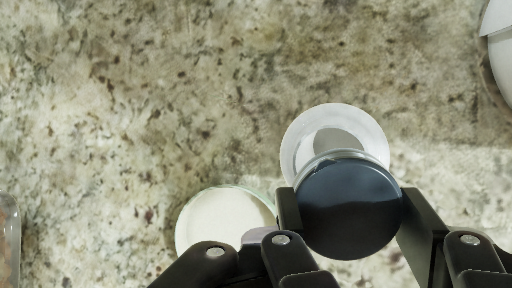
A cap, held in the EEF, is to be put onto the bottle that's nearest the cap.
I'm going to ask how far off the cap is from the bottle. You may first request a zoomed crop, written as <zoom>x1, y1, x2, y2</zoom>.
<zoom>220, 38, 470, 288</zoom>
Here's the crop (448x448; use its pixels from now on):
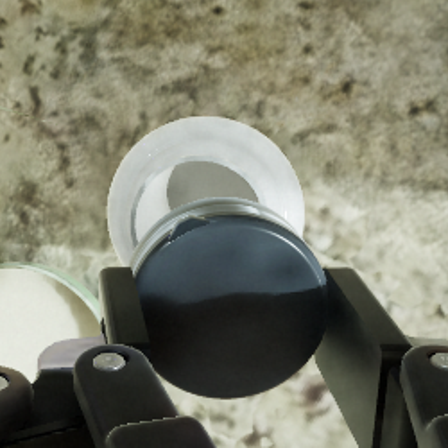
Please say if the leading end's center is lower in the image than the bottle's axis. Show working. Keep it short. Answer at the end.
Leading end at (218, 285), bottle at (198, 224)
Gap along the axis ≈ 10.5 mm
Pushed straight on, it lands at (219, 277)
Its miss has a component of 52.1 px toward the bottom of the picture
Scale that way ≈ 4.34 px/mm
Offset = 52.1 / 4.34 = 12.0 mm
=> Yes
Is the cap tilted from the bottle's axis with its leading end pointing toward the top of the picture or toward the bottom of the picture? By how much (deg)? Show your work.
Leading end at (218, 285)
10 mm back along its center line: (226, 304)
If it were straight, that would be at (217, 295)
The difference has a component of 9.8 px toward the bottom of the picture
At about 4.86 px/mm, that's 9.8 / 4.86 = 2.0 mm
Its back end leans asin(2.0 / 10) = 12° that way, so its leading end points toward the top of the picture
=> Up, 12 degrees
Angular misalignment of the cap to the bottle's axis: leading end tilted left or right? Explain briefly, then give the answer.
Leading end at (218, 285)
10 mm back along its center line: (226, 304)
If it were straight, that would be at (217, 295)
The difference has a component of 8.9 px right
At about 5.03 px/mm, that's 8.9 / 5.03 = 1.8 mm
Its back end leans asin(1.8 / 10) = 10° that way, so its leading end points left
=> Left
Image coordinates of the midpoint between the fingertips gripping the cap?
(221, 309)
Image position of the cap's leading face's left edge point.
(124, 288)
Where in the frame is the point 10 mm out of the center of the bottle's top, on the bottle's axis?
(196, 229)
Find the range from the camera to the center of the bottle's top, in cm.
18.3 cm
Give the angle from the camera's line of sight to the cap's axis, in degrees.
24 degrees
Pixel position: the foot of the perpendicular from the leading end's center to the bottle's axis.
(196, 229)
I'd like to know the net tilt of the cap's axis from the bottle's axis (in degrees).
16 degrees
